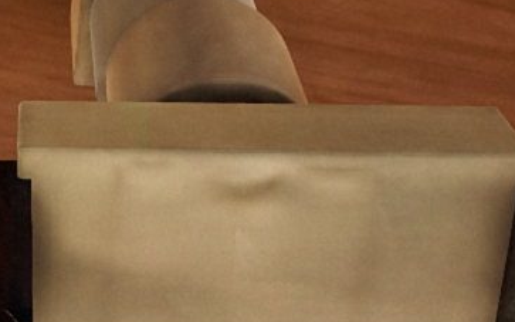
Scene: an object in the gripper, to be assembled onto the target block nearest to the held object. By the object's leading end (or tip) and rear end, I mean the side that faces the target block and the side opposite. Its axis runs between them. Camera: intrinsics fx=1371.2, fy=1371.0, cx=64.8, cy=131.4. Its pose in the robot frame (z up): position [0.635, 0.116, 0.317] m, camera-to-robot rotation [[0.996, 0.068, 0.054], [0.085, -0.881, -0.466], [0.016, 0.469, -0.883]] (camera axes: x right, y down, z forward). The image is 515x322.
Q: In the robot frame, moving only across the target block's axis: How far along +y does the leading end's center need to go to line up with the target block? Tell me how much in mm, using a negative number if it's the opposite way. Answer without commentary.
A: -0.9

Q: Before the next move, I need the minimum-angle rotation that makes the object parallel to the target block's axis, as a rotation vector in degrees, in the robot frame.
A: [4, 0, 0]

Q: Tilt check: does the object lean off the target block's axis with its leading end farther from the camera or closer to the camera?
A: farther

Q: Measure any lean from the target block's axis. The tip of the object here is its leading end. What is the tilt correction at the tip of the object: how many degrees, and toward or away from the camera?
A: 4° toward the camera

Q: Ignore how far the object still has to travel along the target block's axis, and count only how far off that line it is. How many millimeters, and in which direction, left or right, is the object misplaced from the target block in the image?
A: 3.0 mm, right

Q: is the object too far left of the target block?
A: no

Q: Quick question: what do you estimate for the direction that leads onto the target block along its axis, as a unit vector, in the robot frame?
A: [0.00, 0.00, -1.00]

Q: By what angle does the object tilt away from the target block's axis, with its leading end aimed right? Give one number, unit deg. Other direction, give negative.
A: -1

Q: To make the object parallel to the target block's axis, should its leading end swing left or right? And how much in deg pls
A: right, 1 degree
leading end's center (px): [250, 203]
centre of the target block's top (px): [220, 176]
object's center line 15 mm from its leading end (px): [268, 259]
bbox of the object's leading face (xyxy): [17, 98, 497, 301]
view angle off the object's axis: 28 degrees
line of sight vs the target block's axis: 31 degrees
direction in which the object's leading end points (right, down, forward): [-0.02, -0.40, 0.92]
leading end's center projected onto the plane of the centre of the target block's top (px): [242, 171]
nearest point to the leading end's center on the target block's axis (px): [227, 208]
